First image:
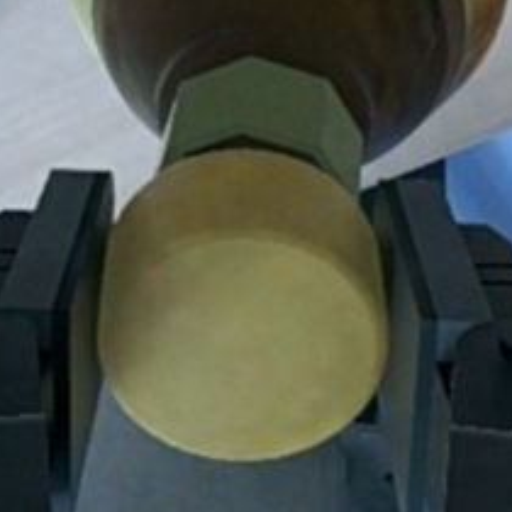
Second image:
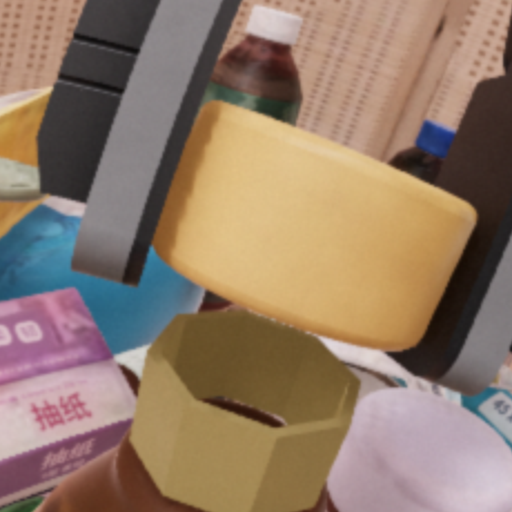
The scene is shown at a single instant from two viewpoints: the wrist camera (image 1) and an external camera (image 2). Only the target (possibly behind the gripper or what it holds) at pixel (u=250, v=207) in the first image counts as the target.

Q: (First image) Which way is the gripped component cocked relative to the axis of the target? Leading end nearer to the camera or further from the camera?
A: further
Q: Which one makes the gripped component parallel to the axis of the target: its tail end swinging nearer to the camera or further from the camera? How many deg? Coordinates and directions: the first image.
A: 12° further
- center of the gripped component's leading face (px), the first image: [242, 264]
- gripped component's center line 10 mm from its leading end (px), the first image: [242, 316]
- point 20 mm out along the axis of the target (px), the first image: [231, 332]
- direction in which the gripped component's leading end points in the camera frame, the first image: [-0.01, -0.43, 0.90]
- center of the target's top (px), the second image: [258, 365]
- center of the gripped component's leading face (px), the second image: [284, 287]
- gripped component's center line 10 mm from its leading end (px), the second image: [320, 202]
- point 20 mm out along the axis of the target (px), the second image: [313, 205]
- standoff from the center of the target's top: 10 mm
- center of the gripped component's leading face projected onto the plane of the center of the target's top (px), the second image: [258, 363]
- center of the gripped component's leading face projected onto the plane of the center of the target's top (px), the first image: [250, 204]
